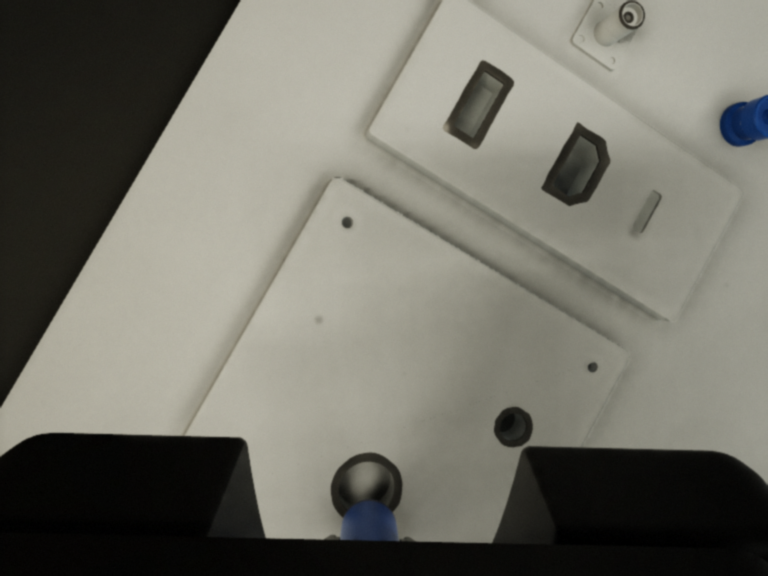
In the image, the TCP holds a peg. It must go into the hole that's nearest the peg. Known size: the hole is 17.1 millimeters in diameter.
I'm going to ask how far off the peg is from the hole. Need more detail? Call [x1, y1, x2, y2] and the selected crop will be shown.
[260, 376, 460, 576]
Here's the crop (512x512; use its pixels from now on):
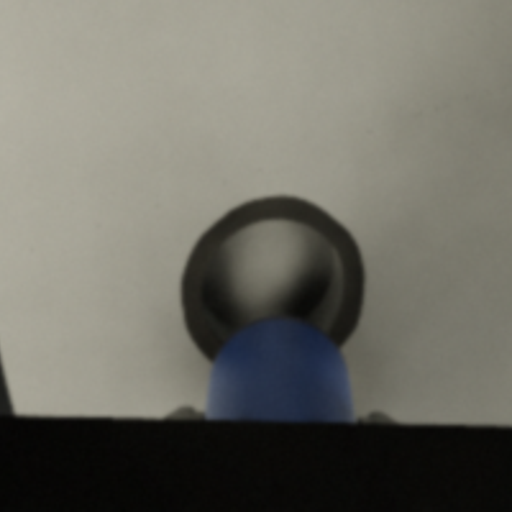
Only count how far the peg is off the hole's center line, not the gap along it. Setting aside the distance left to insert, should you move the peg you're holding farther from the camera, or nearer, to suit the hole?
Nearer
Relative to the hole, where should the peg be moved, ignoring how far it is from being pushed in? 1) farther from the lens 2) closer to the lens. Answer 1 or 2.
2
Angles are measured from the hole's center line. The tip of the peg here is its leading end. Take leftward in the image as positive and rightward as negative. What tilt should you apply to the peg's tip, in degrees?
6°
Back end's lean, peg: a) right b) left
b
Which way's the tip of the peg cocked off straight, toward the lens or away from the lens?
Away
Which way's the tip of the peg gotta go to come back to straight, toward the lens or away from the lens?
Toward
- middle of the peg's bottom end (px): [279, 385]
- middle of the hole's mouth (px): [274, 291]
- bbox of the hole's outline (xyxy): [201, 219, 345, 362]
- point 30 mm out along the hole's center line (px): [317, 409]
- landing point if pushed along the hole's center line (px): [273, 366]
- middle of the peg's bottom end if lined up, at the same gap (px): [280, 308]
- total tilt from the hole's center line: 11°
